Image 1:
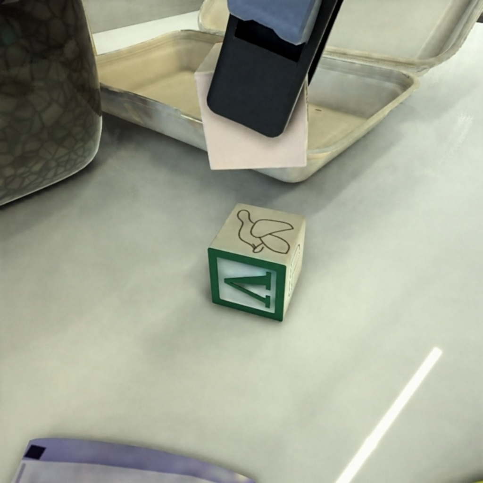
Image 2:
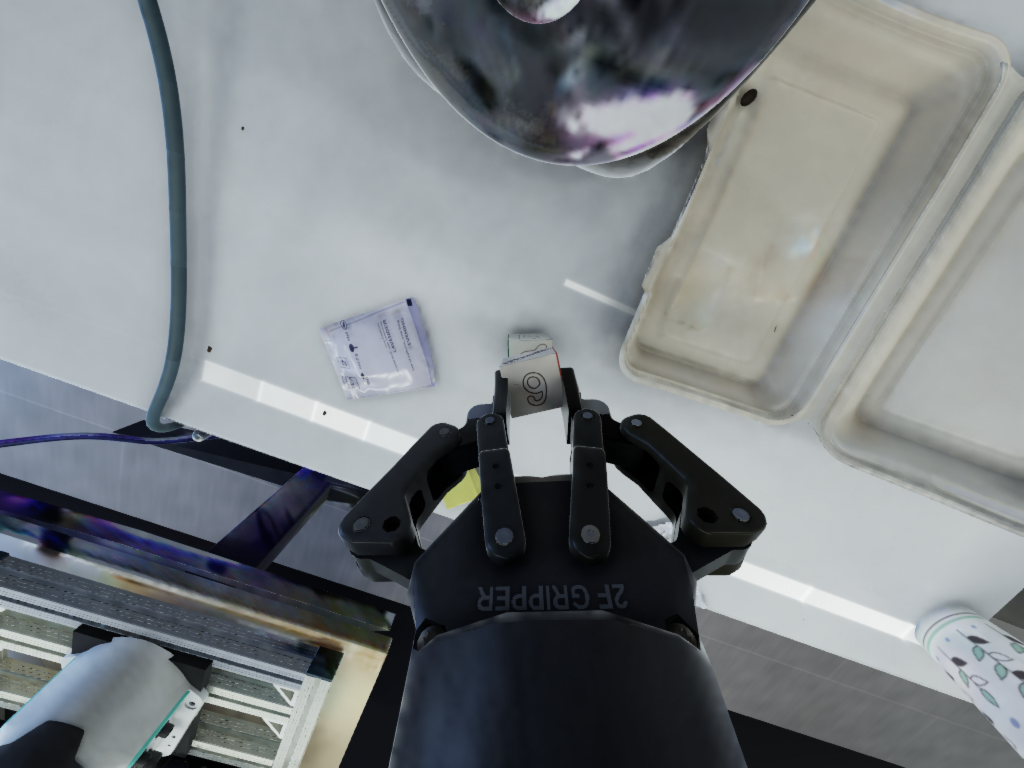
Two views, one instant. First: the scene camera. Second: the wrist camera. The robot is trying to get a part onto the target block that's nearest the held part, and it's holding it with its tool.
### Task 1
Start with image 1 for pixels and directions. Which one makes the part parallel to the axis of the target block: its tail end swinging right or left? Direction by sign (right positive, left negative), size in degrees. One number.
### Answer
6
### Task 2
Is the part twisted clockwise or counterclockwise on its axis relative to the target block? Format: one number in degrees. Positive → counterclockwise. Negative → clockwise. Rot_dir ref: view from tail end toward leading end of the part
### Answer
12
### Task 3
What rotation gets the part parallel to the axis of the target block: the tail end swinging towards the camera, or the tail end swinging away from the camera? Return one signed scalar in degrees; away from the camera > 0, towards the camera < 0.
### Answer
-1
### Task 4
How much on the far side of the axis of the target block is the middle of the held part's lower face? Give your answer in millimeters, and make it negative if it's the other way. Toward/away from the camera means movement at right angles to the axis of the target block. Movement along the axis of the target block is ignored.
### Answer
0.0
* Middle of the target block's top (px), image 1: (259, 231)
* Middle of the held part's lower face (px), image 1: (262, 146)
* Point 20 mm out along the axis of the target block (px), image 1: (259, 186)
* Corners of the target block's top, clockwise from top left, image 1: (237, 201), (307, 215), (286, 267), (206, 248)
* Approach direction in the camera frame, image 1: [0.02, 0.77, 0.64]
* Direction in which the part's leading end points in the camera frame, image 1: [0.12, 0.78, 0.62]
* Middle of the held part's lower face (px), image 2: (532, 375)
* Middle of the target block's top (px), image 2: (530, 361)
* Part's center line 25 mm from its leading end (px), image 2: (534, 384)
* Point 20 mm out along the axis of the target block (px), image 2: (531, 368)
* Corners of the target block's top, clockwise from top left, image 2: (507, 340), (553, 339), (552, 381), (508, 382)
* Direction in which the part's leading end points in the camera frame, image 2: [0.03, -0.20, 0.98]
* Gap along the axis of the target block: 35.3 mm
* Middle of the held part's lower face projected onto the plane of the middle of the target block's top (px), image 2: (530, 362)
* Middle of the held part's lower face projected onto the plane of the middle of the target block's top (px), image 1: (261, 231)
